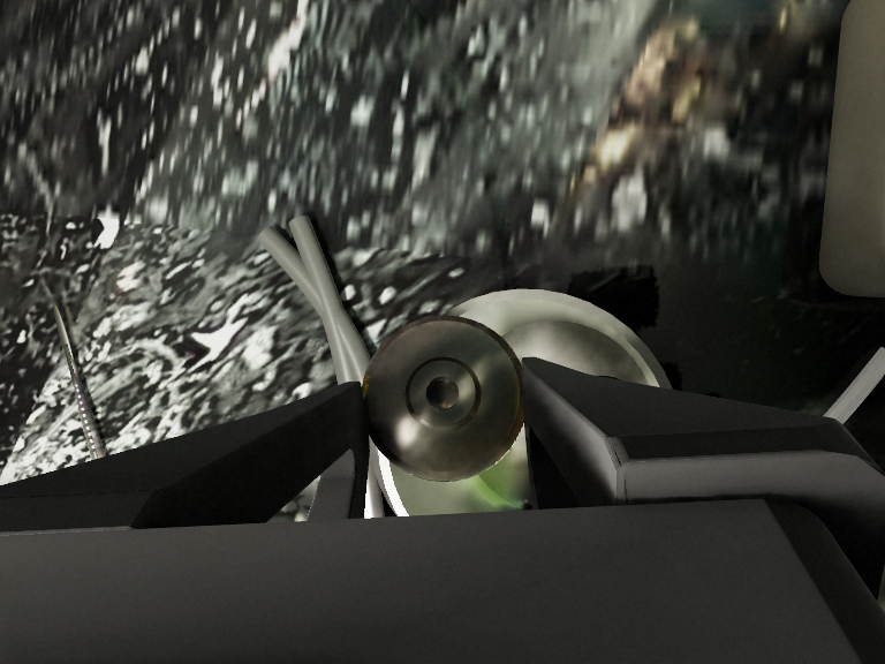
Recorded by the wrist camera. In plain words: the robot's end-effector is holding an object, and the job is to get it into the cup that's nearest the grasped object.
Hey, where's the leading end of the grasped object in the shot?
[445, 399]
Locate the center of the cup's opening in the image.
[523, 442]
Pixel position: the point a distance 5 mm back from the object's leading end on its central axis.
[443, 394]
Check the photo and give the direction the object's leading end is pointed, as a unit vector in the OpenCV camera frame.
[0.08, 0.26, 0.96]
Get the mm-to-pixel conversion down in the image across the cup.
5.2
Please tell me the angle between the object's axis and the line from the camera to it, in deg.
11 degrees
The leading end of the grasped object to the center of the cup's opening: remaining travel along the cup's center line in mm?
Hard to tell when looking along the axis: roughly 0 to 10 mm. A look from the side would settle it.
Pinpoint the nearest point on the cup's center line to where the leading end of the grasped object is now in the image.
[517, 447]
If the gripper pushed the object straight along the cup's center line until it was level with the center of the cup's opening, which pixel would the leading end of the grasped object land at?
[454, 397]
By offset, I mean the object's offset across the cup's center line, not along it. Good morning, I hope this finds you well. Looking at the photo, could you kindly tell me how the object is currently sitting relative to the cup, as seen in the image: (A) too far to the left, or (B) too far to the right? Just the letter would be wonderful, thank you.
A
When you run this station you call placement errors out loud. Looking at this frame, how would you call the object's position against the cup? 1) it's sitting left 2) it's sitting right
1
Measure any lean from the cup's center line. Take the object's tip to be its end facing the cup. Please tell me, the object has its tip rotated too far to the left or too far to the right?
Too far to the left.
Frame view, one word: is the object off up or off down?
up
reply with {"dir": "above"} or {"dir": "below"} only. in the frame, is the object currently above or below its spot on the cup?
{"dir": "above"}
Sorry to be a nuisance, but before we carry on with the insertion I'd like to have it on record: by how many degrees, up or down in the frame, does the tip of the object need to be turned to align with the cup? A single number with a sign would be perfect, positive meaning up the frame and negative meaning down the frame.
+14°
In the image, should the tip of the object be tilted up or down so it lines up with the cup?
up
